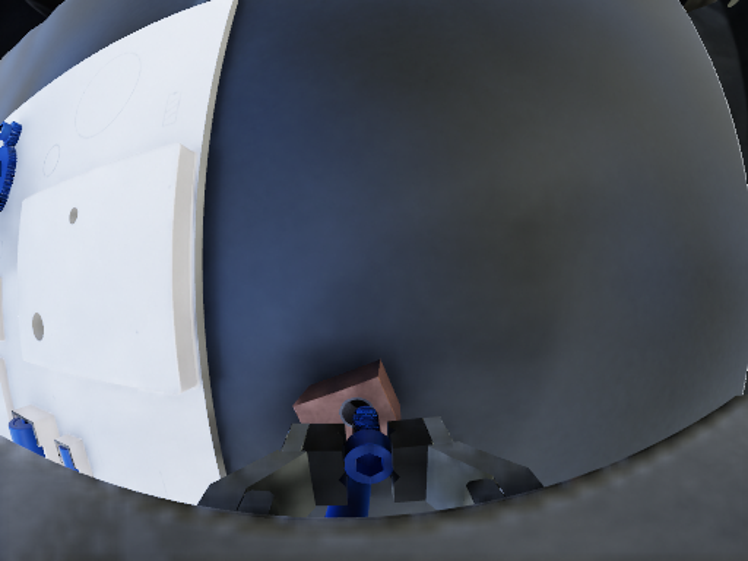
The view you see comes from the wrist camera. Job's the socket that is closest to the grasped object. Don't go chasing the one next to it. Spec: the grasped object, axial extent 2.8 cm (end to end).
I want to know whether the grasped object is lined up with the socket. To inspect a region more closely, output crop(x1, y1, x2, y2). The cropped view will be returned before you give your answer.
crop(310, 370, 460, 520)
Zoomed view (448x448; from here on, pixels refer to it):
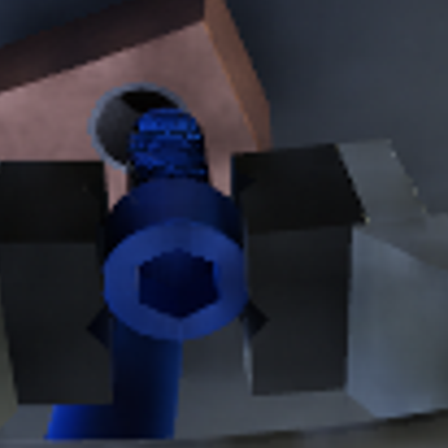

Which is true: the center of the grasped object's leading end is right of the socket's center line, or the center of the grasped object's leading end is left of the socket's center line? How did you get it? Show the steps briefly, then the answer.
Leading end at [165, 138], socket at [140, 129]
Gap along the axis ≈ 2.3 mm
Pushed straight in, it lands at [166, 130]
Its miss has a component of 25.7 px right
Scale that way ≈ 8.97 px/mm
Offset = 25.7 / 8.97 = 2.9 mm
Answer: right

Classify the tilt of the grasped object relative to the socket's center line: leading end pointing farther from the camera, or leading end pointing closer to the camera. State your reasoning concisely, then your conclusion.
Leading end at [165, 138]
20 mm back along its center line: [168, 235]
If it were straight, that would be at [149, 221]
The difference has a component of 10.3 px farther from the camera
At about 9.35 px/mm, that's 10.3 / 9.35 = 1.1 mm
Its back end leans asin(1.1 / 20) = 3° that way, so its leading end points closer to the camera
Answer: closer

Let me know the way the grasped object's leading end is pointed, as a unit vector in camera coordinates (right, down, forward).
[-0.04, -0.06, 1.00]

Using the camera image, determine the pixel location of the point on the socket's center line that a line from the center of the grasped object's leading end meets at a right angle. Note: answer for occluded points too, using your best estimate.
[138, 137]
